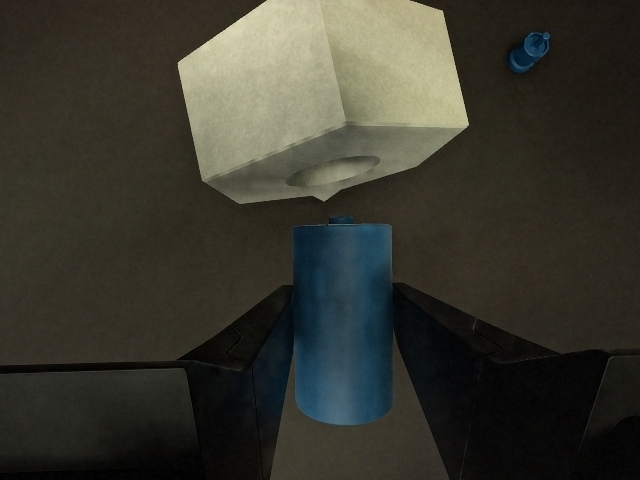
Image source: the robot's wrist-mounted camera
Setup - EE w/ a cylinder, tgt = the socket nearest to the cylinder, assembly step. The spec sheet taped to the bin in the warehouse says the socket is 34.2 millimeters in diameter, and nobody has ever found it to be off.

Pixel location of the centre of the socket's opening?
(332, 172)
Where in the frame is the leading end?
(340, 216)
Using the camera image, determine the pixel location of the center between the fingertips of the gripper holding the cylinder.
(336, 298)
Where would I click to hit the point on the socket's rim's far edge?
(334, 181)
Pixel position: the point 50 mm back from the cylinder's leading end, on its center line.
(343, 365)
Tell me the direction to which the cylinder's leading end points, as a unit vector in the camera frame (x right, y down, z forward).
[-0.02, -1.00, -0.02]
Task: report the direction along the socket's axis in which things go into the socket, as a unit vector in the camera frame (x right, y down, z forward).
[-0.21, -0.98, 0.02]
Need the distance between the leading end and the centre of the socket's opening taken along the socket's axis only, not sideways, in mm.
16.3 mm
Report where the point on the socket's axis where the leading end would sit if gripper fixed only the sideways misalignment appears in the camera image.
(342, 217)
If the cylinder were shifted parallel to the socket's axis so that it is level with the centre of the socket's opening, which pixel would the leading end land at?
(330, 169)
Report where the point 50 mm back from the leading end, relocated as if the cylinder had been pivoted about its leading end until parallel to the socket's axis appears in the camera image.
(373, 364)
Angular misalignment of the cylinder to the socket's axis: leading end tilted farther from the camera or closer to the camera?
closer
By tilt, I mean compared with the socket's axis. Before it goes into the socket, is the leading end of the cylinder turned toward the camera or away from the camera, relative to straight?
toward
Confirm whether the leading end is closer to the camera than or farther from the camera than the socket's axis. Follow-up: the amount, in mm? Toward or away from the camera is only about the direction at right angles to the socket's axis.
closer, 5.9 mm
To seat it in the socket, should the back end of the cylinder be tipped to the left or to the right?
right
